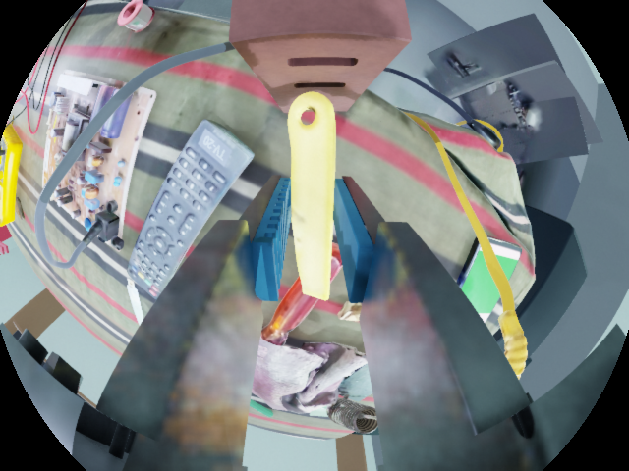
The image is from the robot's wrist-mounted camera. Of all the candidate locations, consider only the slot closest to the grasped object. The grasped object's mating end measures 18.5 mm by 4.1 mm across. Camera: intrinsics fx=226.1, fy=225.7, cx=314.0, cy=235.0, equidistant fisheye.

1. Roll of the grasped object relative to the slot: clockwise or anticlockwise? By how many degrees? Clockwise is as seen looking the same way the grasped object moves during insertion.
Anticlockwise, 22°

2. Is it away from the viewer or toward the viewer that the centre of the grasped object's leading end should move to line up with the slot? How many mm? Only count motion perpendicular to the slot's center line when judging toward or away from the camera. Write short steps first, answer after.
Leading end at [310, 92], slot at [319, 85]
Gap along the axis ≈ 5.5 mm
Pushed straight in, it lands at [310, 79]
Its miss has a component of 5.9 px toward the viewer
Scale that way ≈ 0.73 px/mm
Offset = 5.9 / 0.73 = 8.1 mm
Answer: Away, 8.1 mm

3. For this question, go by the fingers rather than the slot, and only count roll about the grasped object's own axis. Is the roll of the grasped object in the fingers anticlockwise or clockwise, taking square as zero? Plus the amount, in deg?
Anticlockwise, 22°

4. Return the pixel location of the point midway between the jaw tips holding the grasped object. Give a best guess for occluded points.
[311, 196]

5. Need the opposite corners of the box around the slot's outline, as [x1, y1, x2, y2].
[293, 82, 346, 87]

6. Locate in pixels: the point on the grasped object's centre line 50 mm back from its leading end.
[312, 217]
